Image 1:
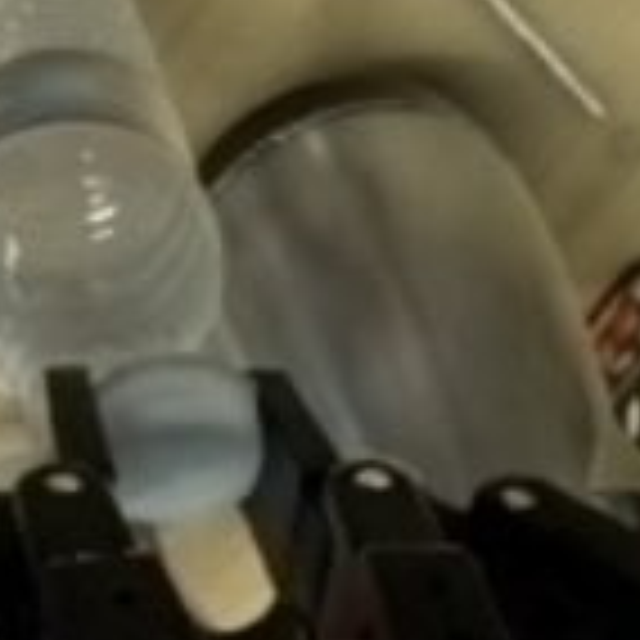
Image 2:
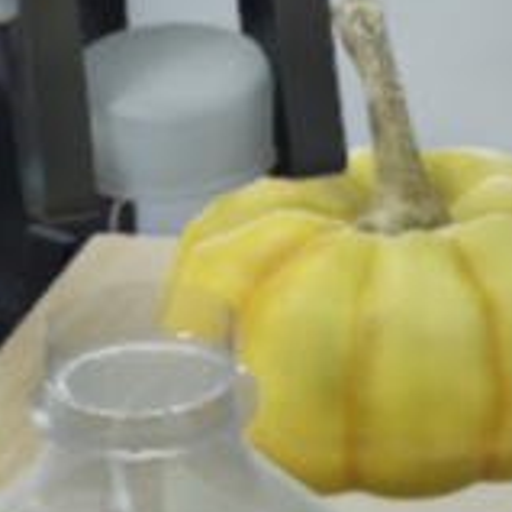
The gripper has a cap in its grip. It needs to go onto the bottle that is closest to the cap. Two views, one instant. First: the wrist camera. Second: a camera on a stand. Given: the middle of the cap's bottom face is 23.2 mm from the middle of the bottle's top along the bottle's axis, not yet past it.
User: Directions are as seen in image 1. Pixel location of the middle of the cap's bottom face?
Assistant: (169, 413)

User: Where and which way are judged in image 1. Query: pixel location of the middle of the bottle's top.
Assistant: (92, 400)

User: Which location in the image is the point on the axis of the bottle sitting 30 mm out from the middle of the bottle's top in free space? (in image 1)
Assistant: (108, 523)

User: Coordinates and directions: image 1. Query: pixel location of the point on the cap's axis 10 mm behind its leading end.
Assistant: (176, 465)

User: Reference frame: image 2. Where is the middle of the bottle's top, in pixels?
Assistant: (140, 370)

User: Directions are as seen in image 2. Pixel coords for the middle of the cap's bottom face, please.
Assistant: (170, 148)

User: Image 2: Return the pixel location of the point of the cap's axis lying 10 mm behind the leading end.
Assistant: (169, 80)

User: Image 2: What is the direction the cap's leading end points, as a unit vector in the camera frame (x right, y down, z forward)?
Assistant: [0.11, 0.78, 0.61]

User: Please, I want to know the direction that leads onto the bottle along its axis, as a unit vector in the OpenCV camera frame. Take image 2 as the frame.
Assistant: [0.11, 0.87, 0.49]

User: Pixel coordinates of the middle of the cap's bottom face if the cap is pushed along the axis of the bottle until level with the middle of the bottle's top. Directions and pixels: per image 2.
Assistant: (176, 306)

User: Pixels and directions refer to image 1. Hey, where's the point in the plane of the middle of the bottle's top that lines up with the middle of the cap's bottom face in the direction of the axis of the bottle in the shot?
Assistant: (150, 323)

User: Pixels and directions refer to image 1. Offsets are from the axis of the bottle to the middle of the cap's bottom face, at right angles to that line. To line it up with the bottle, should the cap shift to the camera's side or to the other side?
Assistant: the other side

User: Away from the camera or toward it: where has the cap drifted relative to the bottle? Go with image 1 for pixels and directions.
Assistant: Toward it

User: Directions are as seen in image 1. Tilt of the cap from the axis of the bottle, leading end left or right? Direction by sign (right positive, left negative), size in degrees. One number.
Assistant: 2.7

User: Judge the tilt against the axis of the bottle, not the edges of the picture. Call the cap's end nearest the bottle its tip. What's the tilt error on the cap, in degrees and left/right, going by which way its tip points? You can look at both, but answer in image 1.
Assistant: 2.7° right

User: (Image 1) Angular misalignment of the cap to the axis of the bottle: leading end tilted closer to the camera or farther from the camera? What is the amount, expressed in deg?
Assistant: closer, 8.2°
